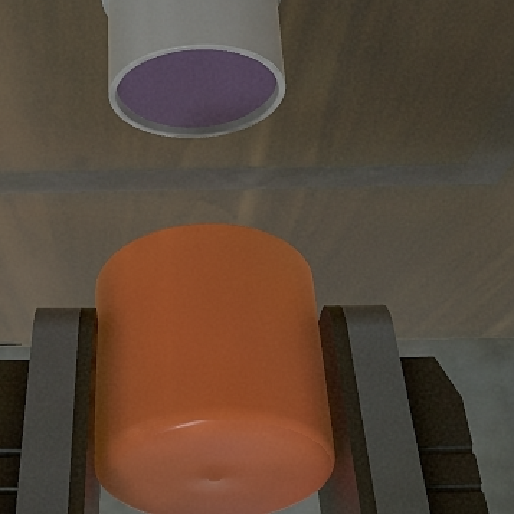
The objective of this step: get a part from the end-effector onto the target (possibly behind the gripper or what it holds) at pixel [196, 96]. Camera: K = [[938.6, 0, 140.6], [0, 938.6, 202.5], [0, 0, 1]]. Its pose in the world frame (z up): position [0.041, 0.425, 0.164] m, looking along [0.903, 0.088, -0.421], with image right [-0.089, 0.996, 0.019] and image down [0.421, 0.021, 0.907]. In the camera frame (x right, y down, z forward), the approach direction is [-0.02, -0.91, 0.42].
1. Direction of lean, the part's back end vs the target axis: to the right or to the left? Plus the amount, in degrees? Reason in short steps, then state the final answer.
Leading end at (203, 290)
20 mm back along its center line: (212, 437)
If it were straight, that would be at (211, 451)
The difference has a component of 1.4 px to the right
At about 8.75 px/mm, that's 1.4 / 8.75 = 0.2 mm
Its back end leans asin(0.2 / 20) = 1° that way, so its leading end points to the left
=> 1 degree right
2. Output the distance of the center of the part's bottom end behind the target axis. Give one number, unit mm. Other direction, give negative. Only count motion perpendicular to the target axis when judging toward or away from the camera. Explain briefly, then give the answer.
Leading end at (203, 290), target at (196, 96)
Gap along the axis ≈ 29.5 mm
Pushed straight on, it lands at (193, 89)
Its miss has a component of 6.8 px toward the viewer
Scale that way ≈ 3.75 px/mm
Offset = 6.8 / 3.75 = 1.8 mm
=> -1.8
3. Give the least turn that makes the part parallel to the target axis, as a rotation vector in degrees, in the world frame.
[-2, 15, 0]
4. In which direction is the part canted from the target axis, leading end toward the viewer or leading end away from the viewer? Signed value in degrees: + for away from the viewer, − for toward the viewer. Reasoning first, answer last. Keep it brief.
If it were straight, the part would be seen about 71° from end-on
It's seen about 55° from end-on
Its back end leans 71 - 55 = 16° toward the viewer, so its leading end points away from the viewer
=> 16
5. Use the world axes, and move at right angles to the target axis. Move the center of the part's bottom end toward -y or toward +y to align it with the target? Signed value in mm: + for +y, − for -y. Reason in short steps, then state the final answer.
Move to the right ≈ 0.4 mm, along [-0.17, 0.99, 0.00]
Move away from the viewer ≈ 1.8 mm, along [0.99, 0.17, 0.00]
y: 0.4 × 0.99 + 1.8 × 0.17 = 0.7 mm
=> 0.7
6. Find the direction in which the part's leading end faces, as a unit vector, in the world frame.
[0.26, 0.04, -0.96]
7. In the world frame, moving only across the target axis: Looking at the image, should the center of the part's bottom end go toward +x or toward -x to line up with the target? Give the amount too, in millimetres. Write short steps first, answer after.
Move to the right ≈ 0.4 mm, along [-0.17, 0.99, 0.00]
Move away from the viewer ≈ 1.8 mm, along [0.99, 0.17, 0.00]
x: 0.4 × -0.17 + 1.8 × 0.99 = 1.7 mm
=> 1.7 mm +x
